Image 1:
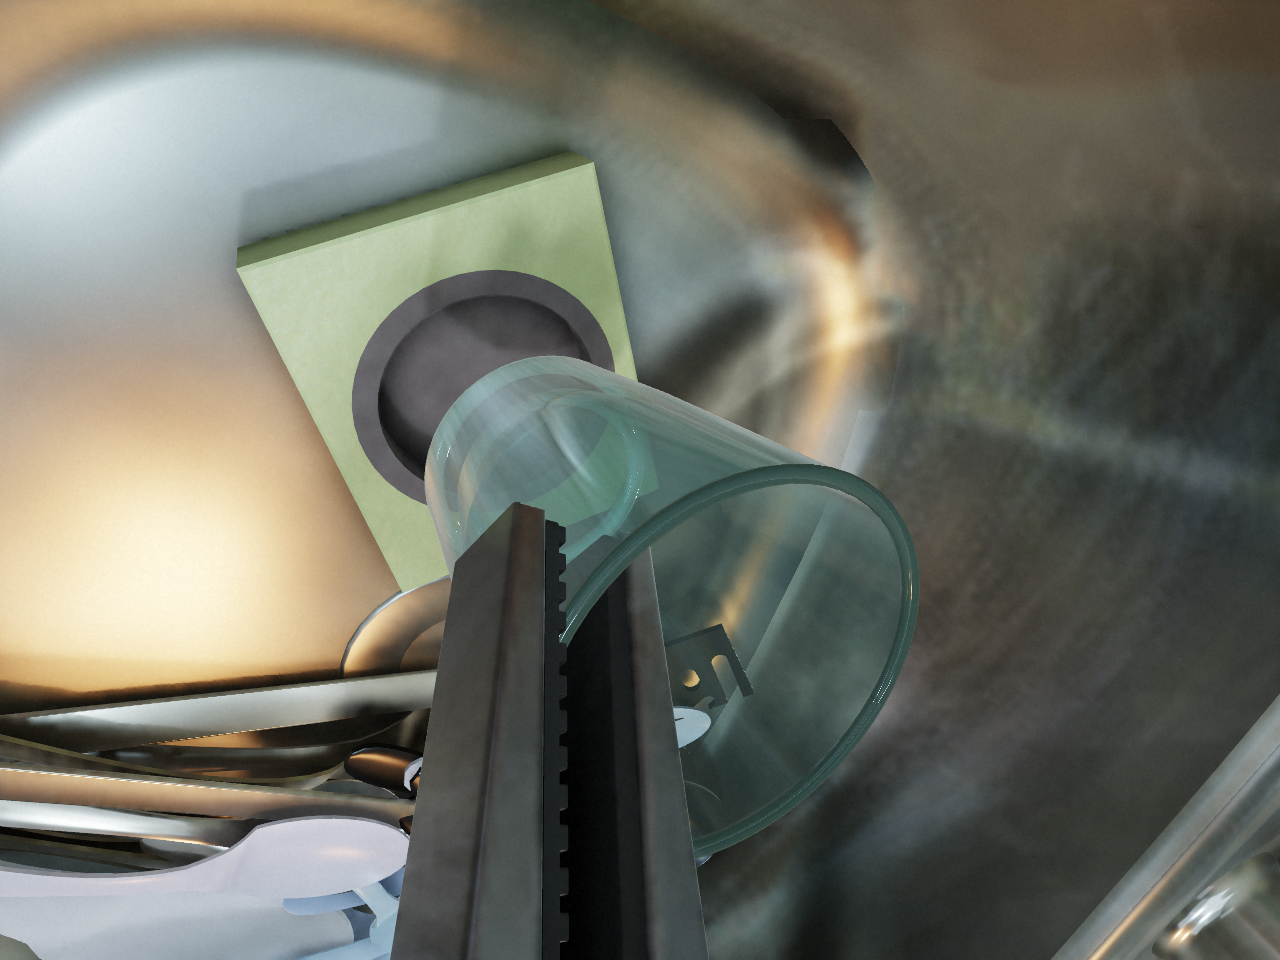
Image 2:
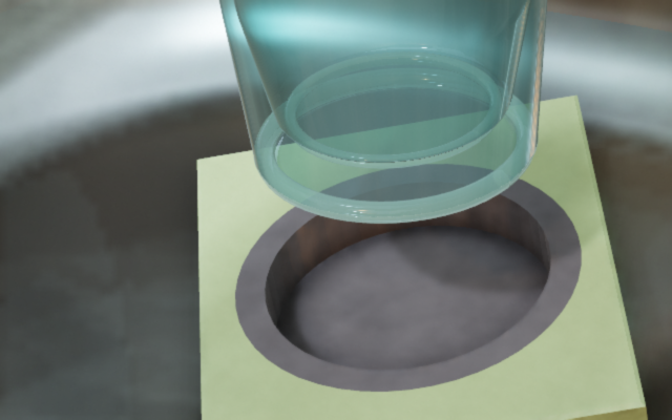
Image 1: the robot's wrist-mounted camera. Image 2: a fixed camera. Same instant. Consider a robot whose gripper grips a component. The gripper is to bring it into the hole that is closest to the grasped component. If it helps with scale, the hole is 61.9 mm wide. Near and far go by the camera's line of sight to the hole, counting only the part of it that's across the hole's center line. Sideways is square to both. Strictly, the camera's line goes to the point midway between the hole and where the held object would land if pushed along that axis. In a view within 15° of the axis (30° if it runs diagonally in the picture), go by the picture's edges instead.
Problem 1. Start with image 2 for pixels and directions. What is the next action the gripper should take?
Swing the component's tail end 6° to the left and 6° toward the viewer, pivoting on its leading end. Move the component 0.003 m to the left and 0.003 m away from the viewer. Then push it straight in.
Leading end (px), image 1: [539, 466]
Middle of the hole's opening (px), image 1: [492, 401]
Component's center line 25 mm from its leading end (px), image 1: [578, 507]
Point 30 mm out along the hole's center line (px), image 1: [520, 451]
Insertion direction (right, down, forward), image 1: [-0.39, -0.50, 0.77]
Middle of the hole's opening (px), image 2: [406, 272]
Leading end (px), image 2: [396, 152]
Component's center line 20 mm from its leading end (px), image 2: [389, 67]
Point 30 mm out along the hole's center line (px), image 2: [385, 161]
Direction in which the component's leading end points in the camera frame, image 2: [0.08, 0.85, 0.53]
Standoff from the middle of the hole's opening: 0.034 m
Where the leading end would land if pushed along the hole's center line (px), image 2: [421, 279]
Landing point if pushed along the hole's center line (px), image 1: [505, 407]
